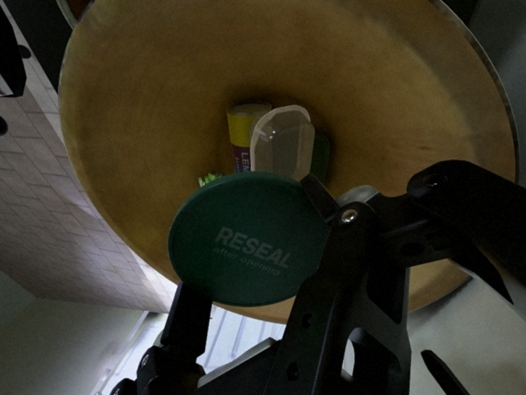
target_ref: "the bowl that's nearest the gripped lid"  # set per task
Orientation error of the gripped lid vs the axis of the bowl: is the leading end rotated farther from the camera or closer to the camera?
farther
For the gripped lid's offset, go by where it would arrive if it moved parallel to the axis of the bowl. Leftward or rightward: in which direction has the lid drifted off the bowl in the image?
Rightward
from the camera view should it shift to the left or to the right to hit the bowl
to the left
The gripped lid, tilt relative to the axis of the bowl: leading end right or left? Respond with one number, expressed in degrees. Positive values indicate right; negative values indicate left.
-15
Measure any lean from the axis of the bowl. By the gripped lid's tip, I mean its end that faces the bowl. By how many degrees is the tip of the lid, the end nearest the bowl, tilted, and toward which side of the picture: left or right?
15° to the left
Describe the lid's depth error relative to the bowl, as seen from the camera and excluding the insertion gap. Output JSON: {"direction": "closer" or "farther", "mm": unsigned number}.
{"direction": "closer", "mm": 36.1}
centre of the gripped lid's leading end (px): [252, 245]
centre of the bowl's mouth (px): [244, 227]
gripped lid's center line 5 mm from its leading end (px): [253, 251]
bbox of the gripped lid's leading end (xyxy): [171, 170, 330, 297]
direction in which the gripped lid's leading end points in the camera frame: [-0.06, -0.49, 0.87]
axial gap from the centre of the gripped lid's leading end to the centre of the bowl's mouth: 43.1 mm
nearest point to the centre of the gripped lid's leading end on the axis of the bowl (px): [226, 271]
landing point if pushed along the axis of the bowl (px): [268, 199]
